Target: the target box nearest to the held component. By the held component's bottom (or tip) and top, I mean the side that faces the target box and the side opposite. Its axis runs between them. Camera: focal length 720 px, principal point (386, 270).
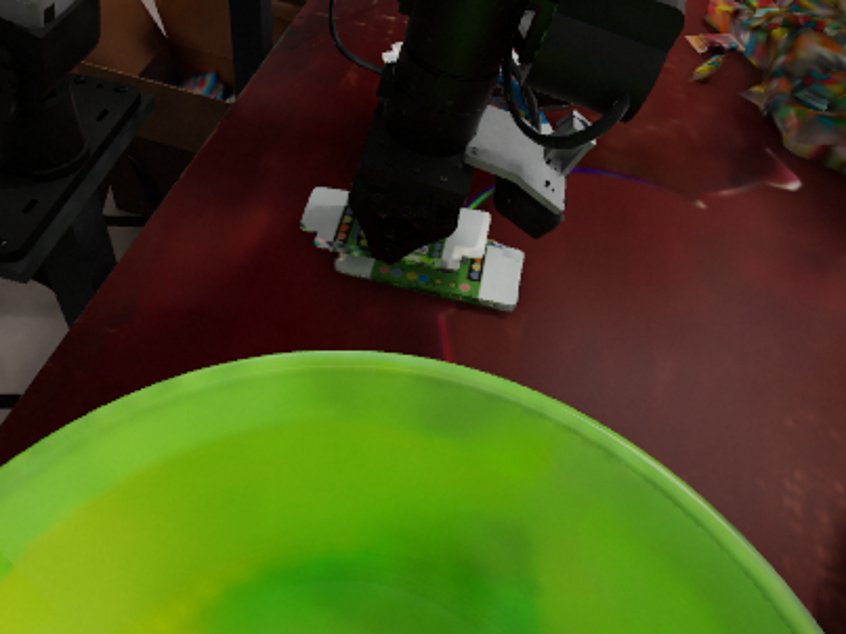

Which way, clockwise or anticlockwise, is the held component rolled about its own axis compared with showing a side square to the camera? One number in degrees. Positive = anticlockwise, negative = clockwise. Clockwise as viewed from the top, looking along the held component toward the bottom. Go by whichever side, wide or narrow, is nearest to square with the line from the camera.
-10

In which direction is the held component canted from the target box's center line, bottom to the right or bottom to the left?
Right
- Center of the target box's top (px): (431, 255)
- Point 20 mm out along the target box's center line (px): (435, 237)
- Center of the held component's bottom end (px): (393, 229)
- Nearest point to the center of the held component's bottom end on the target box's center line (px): (434, 238)
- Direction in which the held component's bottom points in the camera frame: [-0.02, 0.65, 0.76]
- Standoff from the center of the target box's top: 19 mm
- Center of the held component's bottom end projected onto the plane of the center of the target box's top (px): (391, 246)

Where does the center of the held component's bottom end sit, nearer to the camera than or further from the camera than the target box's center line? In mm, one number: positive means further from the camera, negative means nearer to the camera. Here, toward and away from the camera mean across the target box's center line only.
1
